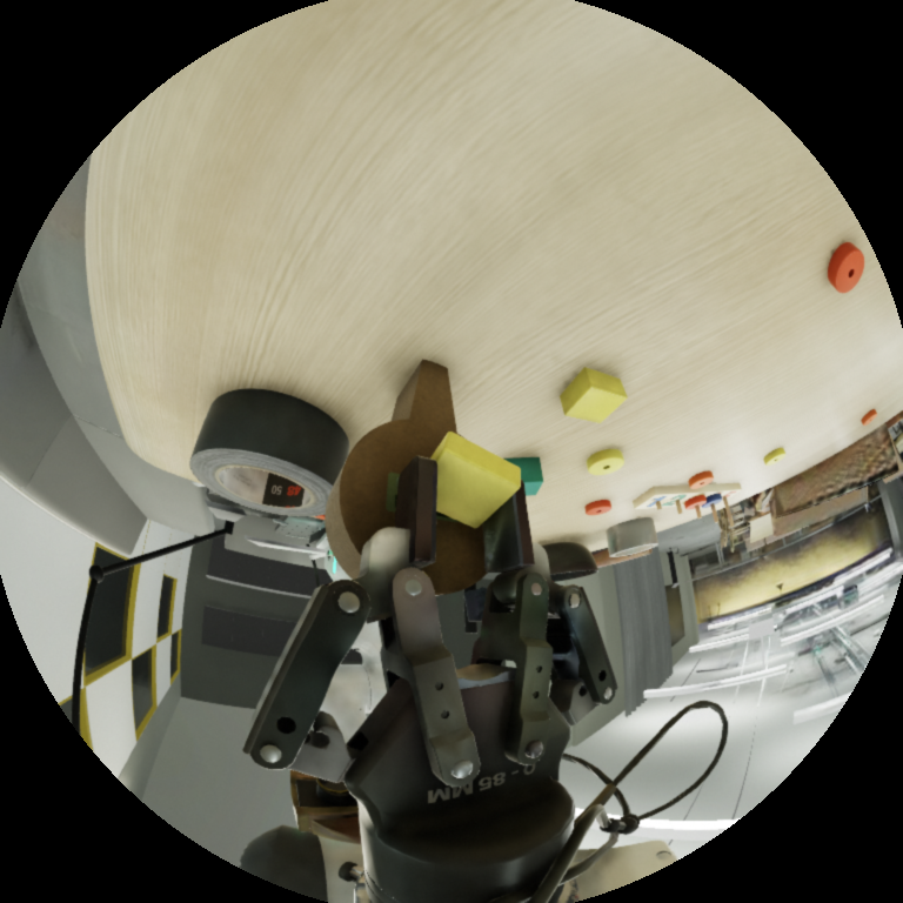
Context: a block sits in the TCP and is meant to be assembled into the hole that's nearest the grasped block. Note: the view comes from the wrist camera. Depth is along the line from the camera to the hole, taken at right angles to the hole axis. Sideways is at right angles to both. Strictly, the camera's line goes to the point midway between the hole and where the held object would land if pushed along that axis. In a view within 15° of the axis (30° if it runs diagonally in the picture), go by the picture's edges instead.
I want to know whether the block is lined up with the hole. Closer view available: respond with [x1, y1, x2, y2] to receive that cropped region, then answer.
[380, 420, 520, 560]
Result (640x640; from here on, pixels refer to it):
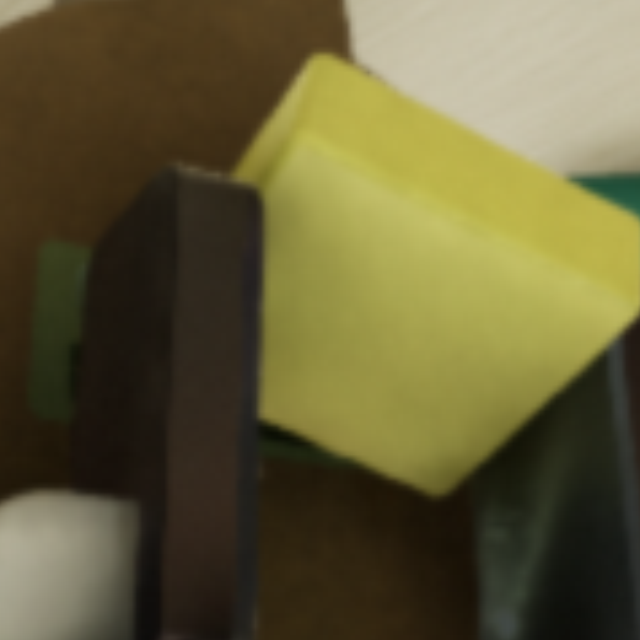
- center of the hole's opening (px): [245, 365]
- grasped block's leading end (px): [301, 391]
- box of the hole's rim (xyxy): [68, 260, 404, 461]
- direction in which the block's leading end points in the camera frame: [-0.46, 0.63, 0.63]
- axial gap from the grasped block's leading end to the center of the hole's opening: 4.9 mm
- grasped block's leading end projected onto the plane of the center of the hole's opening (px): [276, 407]
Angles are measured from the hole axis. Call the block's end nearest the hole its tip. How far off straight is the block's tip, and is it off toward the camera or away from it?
8°, toward the camera
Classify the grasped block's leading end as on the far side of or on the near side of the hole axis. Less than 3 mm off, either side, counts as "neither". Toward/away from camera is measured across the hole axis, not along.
neither
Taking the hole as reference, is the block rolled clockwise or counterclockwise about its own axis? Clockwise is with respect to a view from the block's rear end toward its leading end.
clockwise
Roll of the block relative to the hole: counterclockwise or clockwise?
clockwise
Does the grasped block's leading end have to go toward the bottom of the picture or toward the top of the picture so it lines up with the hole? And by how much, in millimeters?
up, 4.9 mm
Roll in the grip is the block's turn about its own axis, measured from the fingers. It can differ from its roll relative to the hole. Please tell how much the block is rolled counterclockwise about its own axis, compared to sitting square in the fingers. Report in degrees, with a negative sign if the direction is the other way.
-18
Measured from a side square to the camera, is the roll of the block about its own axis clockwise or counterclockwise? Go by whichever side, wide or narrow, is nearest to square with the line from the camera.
counterclockwise
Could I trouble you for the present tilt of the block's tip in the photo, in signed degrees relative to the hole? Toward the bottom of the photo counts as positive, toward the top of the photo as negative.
+11°
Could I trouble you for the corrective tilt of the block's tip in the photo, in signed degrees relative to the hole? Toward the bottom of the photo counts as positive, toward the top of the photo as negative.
-11°
